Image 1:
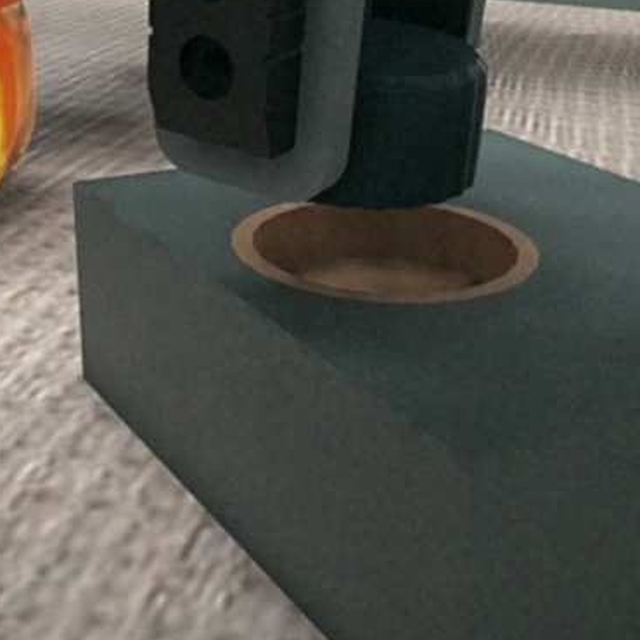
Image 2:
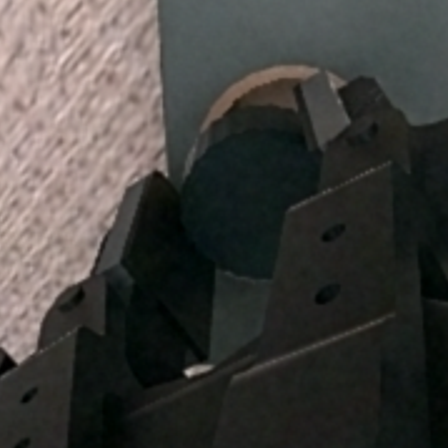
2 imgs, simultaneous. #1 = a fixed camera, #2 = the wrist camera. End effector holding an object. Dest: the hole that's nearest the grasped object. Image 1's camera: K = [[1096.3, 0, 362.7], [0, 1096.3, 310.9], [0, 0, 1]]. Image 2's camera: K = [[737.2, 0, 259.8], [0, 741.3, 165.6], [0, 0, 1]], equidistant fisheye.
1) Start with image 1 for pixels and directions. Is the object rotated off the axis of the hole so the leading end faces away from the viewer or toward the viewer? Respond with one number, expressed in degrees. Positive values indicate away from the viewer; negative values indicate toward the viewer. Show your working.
Leading end at [352, 161]
10 mm back along its center line: [359, 84]
If it were straight, that would be at [356, 83]
The difference has a component of 1.2 px toward the viewer
At about 1.71 px/mm, that's 1.2 / 1.71 = 0.7 mm
Its tail end leans asin(0.7 / 10) = 4° that way, so its leading end points away from the viewer
=> 4
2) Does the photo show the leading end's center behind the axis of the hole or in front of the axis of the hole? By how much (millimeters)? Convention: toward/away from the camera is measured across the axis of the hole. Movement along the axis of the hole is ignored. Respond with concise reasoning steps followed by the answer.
Image 1: leading end at [352, 161], hole at [385, 242]
Image 2: leading end at [263, 180], hole at [291, 161]
Let g be the gap along the axis, d the offset away from image 1's camera, and s the offset to the right in image 1
s ≈ -5.0 mm
In image 1 it looks 9.9 mm out along the axis: 0.94 g + 0.34 d + 0.01 s = 9.9
In image 2 it looks 2.7 mm out along the axis: 0.29 g - 0.68 d + 0.67 s = 2.7
Solving: g = 12.0 mm, d = -3.8 mm
=> 3.8 mm in front
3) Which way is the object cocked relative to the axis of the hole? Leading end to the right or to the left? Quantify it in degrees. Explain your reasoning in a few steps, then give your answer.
Leading end at [352, 161]
10 mm back along its center line: [359, 84]
If it were straight, that would be at [356, 83]
The difference has a component of 3.3 px to the right
At about 8.12 px/mm, that's 3.3 / 8.12 = 0.4 mm
Its tail end leans asin(0.4 / 10) = 2° that way, so its leading end points to the left
=> 2° left
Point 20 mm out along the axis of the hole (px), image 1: [395, 94]
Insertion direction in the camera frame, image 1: [-0.05, 0.91, 0.40]
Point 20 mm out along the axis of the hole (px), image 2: [297, 191]
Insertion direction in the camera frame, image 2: [-0.01, -0.29, 0.96]
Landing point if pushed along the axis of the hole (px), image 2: [262, 162]
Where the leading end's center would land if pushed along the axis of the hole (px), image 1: [347, 249]
